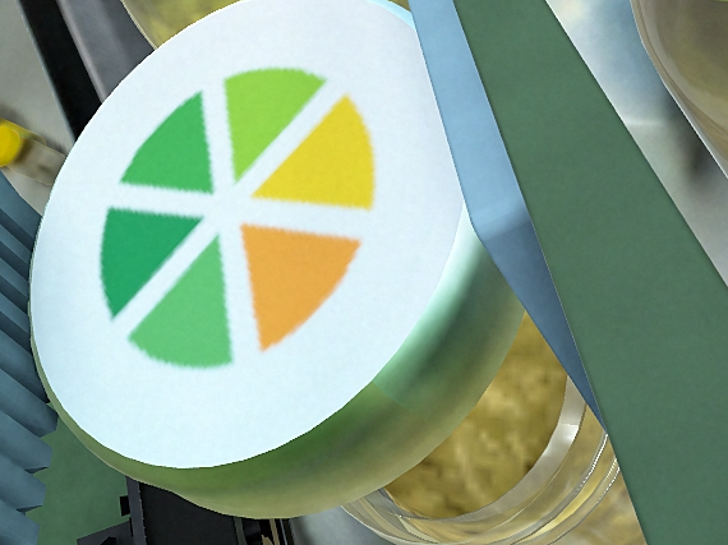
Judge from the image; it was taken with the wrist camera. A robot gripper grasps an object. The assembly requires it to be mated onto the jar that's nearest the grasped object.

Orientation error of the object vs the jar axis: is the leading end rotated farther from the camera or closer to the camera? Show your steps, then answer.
If it were straight, the object would be seen about 39° from end-on
It's seen about 38° from end-on
Its back end leans 39 - 38 = 1° closer to the camera, so its leading end points farther from the camera
So: farther
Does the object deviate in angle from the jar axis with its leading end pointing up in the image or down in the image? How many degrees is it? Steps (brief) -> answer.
Leading end at [293, 256]
10 mm back along its center line: [241, 218]
If it were straight, that would be at [234, 228]
The difference has a component of 12.5 px up in the image
At about 10.4 px/mm, that's 12.5 / 10.4 = 1.2 mm
Its back end leans asin(1.2 / 10) = 7° that way, so its leading end points down in the image
So: 7° down
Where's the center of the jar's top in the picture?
[424, 366]
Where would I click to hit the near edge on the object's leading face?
[516, 344]
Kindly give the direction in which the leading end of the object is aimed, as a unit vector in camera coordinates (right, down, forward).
[0.50, 0.43, 0.75]
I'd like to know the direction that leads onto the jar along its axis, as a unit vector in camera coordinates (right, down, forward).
[0.57, 0.33, 0.75]
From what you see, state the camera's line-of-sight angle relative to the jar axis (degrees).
29
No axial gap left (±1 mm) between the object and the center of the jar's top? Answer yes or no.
no
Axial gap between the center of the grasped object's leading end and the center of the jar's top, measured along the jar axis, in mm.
35.9 mm
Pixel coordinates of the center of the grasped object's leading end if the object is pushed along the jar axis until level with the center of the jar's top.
[448, 327]
